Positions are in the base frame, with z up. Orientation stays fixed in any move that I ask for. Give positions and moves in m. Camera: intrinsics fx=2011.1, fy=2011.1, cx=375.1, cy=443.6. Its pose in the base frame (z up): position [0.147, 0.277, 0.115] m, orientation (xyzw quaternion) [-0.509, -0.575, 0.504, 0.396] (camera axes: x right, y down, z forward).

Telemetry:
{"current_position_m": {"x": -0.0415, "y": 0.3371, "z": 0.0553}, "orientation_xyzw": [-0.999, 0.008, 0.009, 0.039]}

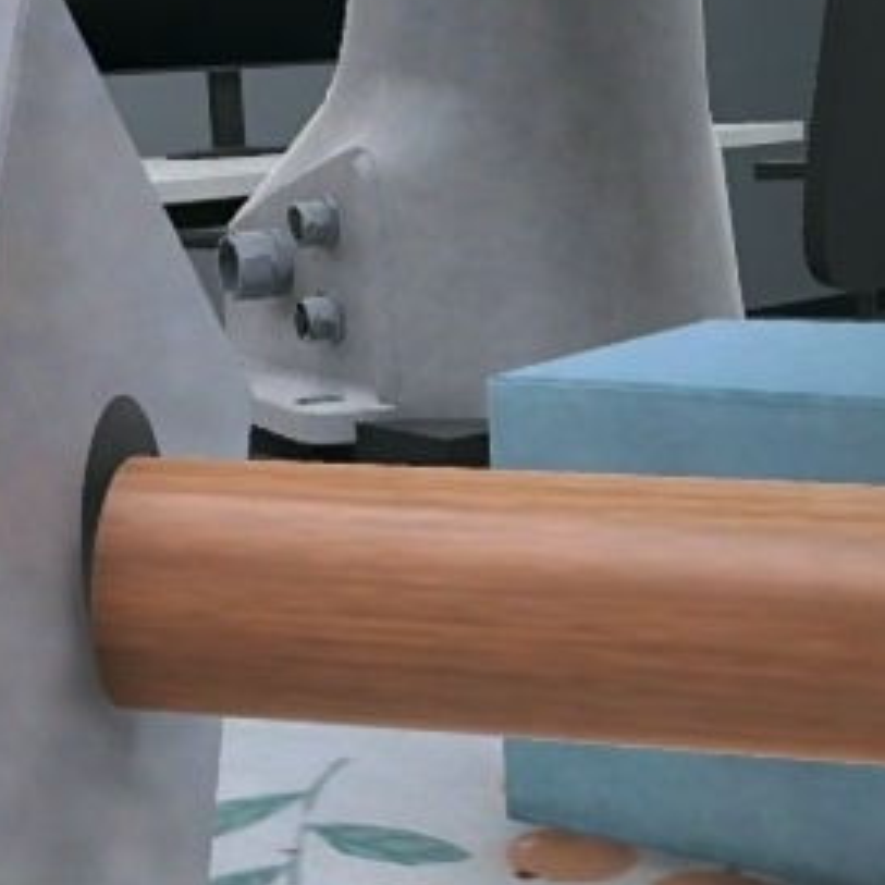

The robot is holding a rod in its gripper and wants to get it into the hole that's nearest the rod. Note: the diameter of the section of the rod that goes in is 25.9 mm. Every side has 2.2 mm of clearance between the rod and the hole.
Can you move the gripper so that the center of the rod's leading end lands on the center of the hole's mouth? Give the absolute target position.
{"x": -0.0463, "y": 0.3360, "z": 0.0585}
